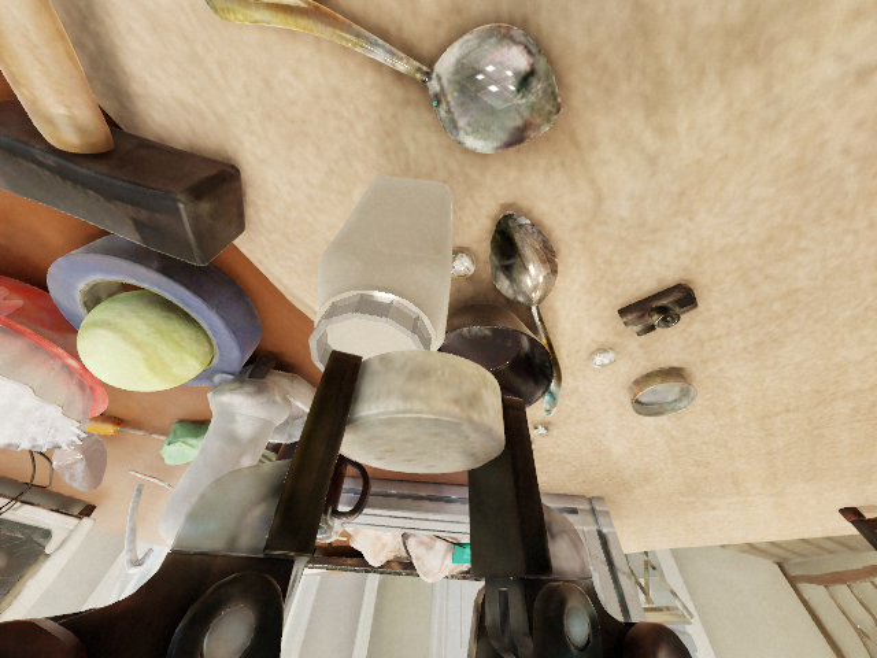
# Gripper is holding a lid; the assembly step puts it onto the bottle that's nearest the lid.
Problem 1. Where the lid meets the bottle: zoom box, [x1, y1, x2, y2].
[230, 160, 610, 540]
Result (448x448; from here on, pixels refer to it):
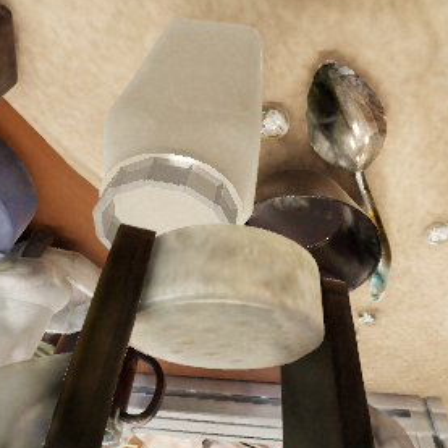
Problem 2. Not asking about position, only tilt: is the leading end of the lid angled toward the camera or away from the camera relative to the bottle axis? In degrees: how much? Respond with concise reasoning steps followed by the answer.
If it were straight, the lid would be seen about 53° from end-on
It's seen about 62° from end-on
Its back end leans 62 - 53 = 9° away from the camera, so its leading end points toward the camera
So: Toward, 9°
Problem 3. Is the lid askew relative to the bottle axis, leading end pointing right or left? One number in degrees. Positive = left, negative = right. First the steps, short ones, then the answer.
Leading end at [227, 272]
10 mm back along its center line: [223, 315]
If it were straight, that would be at [222, 311]
The difference has a component of 2.5 px right
At about 4.75 px/mm, that's 2.5 / 4.75 = 0.5 mm
Its back end leans asin(0.5 / 10) = 3° that way, so its leading end points left
So: 3
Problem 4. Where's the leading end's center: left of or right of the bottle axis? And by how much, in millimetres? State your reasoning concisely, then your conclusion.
Leading end at [227, 272], bottle at [164, 235]
Gap along the axis ≈ 9.6 mm
Pushed straight on, it lands at [231, 240]
Its miss has a component of 66.2 px right
Scale that way ≈ 4.04 px/mm
Offset = 66.2 / 4.04 = 16.4 mm
So: Right, 16.4 mm
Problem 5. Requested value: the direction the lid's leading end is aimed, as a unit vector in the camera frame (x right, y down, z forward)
[0.04, -0.77, 0.63]
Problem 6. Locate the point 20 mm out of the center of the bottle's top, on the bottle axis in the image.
[142, 306]
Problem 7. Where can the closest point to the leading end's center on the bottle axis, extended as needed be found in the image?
[154, 266]
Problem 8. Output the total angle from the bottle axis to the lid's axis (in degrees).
9°
